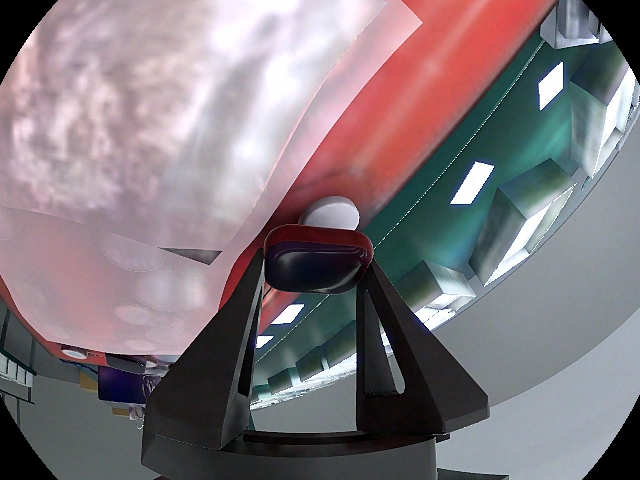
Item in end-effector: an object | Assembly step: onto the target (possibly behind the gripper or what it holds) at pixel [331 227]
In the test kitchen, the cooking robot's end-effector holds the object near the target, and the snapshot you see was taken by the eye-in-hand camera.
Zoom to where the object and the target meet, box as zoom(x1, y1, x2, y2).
zoom(250, 160, 420, 330)
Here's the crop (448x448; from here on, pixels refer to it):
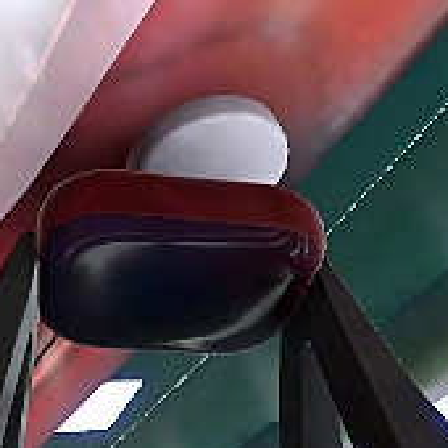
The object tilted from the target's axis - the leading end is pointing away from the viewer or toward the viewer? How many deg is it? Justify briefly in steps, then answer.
Leading end at (172, 243)
10 mm back along its center line: (173, 293)
If it were straight, that would be at (190, 291)
The difference has a component of 2.5 px toward the viewer
At about 3.21 px/mm, that's 2.5 / 3.21 = 0.8 mm
Its rear end leans asin(0.8 / 10) = 5° that way, so its leading end points away from the viewer
=> Away, 5°
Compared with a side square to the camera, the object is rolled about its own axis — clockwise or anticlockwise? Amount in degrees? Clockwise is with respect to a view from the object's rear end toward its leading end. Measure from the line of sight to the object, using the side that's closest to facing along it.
Clockwise, 10°
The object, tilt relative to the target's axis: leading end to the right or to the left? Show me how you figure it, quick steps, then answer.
Leading end at (172, 243)
10 mm back along its center line: (173, 293)
If it were straight, that would be at (190, 291)
The difference has a component of 15.7 px to the left
At about 6.34 px/mm, that's 15.7 / 6.34 = 2.5 mm
Its rear end leans asin(2.5 / 10) = 14° that way, so its leading end points to the right
=> Right
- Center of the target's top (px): (213, 177)
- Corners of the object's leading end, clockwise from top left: (55, 156), (320, 182), (257, 305), (50, 291)
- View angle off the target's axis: 51°
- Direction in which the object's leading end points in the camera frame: [-0.04, -0.77, 0.64]
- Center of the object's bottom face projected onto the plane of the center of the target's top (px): (153, 192)
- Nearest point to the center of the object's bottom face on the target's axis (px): (235, 226)
